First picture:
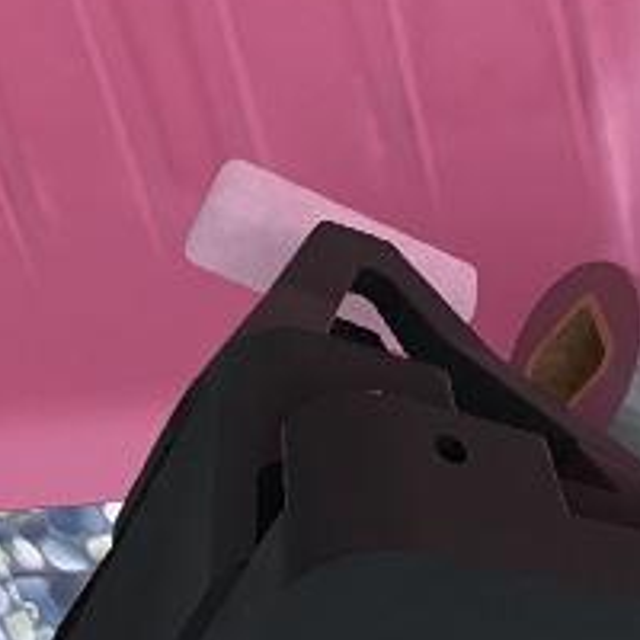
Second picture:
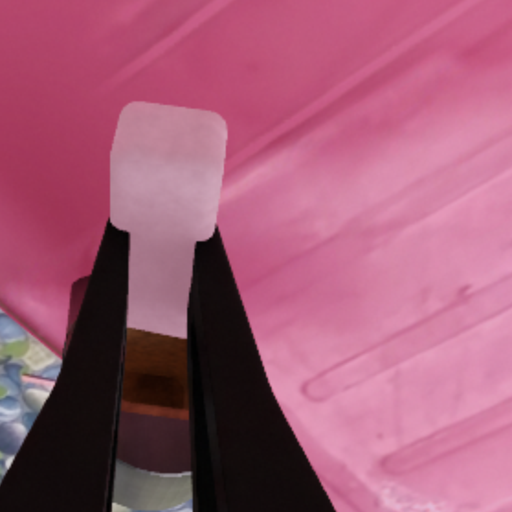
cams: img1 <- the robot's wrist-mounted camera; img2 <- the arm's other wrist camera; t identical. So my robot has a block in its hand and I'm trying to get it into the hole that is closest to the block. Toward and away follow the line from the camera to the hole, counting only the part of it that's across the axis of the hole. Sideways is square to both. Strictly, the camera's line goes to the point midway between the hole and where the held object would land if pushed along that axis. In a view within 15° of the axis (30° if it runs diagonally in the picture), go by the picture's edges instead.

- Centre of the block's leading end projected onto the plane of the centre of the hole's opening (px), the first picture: (551, 358)
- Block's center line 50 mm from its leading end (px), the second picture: (170, 130)
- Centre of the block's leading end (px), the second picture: (156, 305)
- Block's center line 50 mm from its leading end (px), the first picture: (203, 204)
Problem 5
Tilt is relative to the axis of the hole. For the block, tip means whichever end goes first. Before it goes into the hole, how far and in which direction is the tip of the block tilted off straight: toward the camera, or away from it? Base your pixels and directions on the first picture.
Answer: 9° toward the camera
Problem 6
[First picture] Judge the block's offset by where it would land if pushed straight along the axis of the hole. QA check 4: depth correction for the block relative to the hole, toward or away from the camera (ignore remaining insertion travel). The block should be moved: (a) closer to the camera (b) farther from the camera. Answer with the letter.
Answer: a
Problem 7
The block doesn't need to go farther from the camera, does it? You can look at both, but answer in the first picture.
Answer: No, it doesn't.
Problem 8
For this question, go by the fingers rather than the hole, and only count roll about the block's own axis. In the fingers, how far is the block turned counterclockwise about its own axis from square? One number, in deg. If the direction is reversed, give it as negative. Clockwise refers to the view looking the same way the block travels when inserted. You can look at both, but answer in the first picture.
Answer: -7
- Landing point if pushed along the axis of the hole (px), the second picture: (145, 343)
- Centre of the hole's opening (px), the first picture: (566, 362)
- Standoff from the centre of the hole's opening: 21 mm
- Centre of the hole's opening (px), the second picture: (159, 366)
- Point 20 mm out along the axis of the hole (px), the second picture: (172, 332)
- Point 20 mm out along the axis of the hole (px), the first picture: (478, 324)
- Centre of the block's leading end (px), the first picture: (459, 318)
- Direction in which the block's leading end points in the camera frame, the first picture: [0.88, 0.43, 0.22]
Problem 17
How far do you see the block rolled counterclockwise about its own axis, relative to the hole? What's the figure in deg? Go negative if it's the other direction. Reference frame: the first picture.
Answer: -7
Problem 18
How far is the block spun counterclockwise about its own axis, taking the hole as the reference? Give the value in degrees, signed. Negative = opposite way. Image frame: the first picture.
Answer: -7
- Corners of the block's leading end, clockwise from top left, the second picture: (121, 268), (201, 283), (195, 344), (109, 327)
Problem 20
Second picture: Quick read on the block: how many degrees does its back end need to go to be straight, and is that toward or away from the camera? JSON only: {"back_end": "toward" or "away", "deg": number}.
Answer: {"back_end": "toward", "deg": 6}
